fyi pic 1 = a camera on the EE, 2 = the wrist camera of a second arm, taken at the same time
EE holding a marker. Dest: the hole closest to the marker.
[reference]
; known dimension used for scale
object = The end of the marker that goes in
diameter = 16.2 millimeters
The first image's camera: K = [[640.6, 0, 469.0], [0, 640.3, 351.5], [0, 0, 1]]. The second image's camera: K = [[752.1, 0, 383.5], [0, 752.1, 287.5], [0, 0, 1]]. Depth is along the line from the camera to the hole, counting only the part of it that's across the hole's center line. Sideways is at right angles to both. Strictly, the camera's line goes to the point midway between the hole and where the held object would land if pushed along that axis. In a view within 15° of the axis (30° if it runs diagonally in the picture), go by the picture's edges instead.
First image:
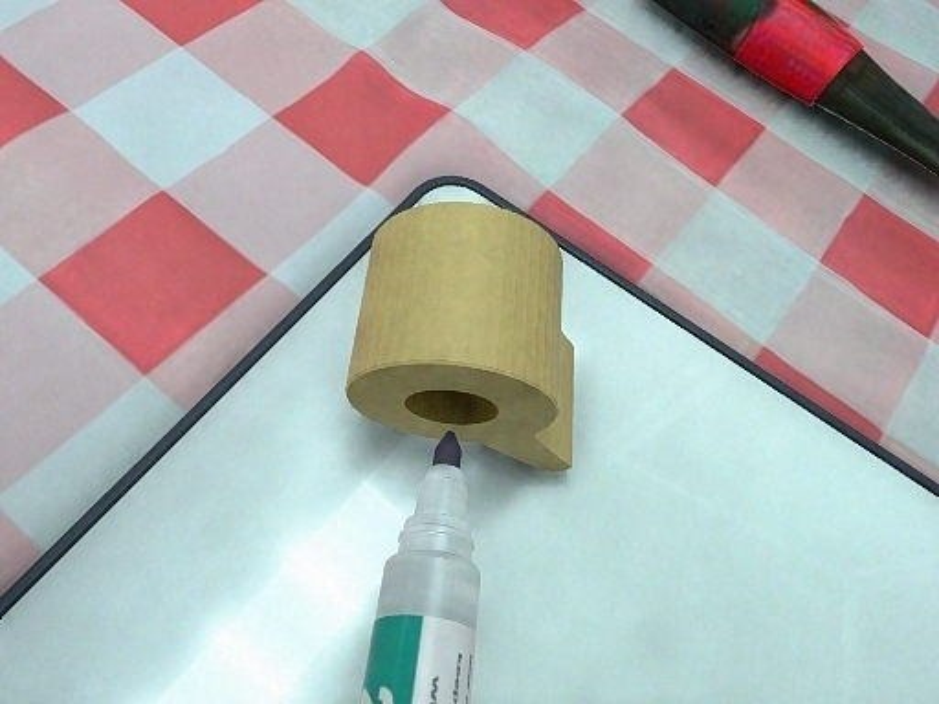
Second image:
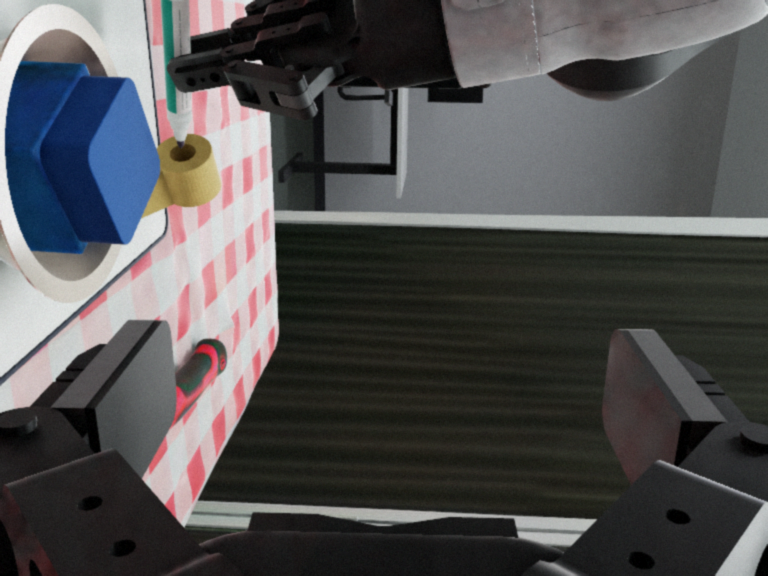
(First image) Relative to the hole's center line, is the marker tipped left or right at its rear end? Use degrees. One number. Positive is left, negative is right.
1

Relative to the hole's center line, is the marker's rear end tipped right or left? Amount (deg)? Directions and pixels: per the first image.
1° left

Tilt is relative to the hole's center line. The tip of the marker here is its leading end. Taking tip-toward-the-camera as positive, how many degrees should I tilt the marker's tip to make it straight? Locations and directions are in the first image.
12 degrees

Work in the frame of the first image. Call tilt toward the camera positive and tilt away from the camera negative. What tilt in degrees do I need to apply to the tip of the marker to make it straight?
+12°
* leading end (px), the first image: (450, 432)
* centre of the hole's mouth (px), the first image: (451, 408)
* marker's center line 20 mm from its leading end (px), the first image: (437, 532)
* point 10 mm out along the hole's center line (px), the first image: (446, 458)
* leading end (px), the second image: (180, 147)
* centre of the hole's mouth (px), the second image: (182, 152)
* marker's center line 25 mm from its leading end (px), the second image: (179, 119)
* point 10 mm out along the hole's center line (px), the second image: (179, 141)
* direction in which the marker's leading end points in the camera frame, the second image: [-0.18, 0.63, 0.76]
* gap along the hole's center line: 5 mm
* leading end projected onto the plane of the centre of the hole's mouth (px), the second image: (182, 153)
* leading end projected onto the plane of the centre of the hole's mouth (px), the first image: (453, 408)
